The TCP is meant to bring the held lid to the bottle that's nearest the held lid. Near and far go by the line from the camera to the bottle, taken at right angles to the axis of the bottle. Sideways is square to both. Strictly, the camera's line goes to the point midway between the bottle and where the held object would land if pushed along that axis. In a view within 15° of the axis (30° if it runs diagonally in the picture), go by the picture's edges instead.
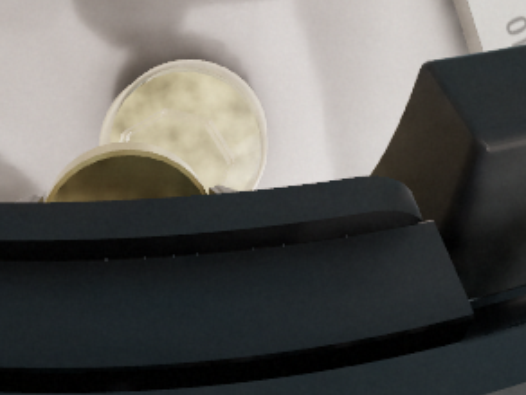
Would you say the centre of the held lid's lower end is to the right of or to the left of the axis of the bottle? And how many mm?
Left, 3.8 mm

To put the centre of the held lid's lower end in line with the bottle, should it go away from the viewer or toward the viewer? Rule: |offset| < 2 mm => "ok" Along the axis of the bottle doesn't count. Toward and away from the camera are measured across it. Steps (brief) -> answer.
Leading end at x=126, y=219, bottle at x=171, y=171
Gap along the axis ≈ 24.9 mm
Pushed straight on, it lands at x=144, y=189
Its miss has a component of 28.7 px away from the viewer
Scale that way ≈ 3.72 px/mm
Offset = 28.7 / 3.72 = 7.7 mm
=> Toward

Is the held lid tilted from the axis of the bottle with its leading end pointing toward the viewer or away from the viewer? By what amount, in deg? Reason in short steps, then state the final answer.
Leading end at x=126, y=219
10 mm back along its center line: x=128, y=233
If it were straight, that would be at x=117, y=234
The difference has a component of 5.0 px toward the viewer
At about 4.3 px/mm, that's 5.0 / 4.3 = 1.2 mm
Its back end leans asin(1.2 / 10) = 7° that way, so its leading end points away from the viewer
=> Away, 7°

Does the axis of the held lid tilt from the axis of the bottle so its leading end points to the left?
Yes
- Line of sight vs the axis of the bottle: 16°
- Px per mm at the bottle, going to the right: 3.9
